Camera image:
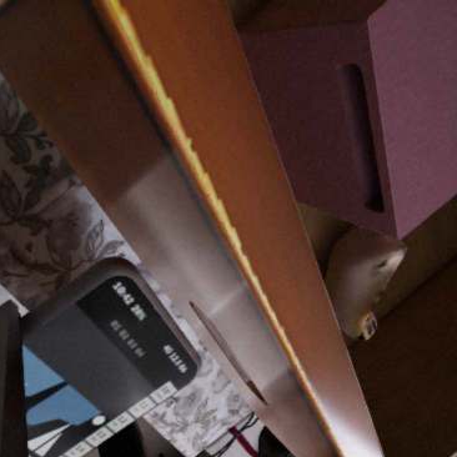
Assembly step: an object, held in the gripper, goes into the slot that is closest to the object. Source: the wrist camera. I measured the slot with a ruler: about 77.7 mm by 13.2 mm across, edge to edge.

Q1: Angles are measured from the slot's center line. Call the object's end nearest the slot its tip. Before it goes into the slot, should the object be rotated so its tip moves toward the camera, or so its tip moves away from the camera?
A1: It should be rotated so its tip moves away from the camera.

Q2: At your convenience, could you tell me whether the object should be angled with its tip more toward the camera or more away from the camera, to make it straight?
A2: Away

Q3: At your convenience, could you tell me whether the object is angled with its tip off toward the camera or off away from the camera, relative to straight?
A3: Toward

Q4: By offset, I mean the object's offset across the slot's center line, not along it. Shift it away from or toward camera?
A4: Away

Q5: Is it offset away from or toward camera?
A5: Toward

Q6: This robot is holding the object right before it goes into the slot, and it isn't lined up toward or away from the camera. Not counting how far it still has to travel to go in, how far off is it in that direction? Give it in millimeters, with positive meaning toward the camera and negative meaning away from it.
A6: +20.5 mm

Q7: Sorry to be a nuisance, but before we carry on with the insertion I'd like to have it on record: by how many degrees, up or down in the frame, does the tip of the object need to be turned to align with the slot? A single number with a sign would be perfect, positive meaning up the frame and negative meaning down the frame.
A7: +4°

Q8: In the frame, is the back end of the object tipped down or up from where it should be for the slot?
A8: up

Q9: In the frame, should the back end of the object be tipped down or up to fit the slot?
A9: down
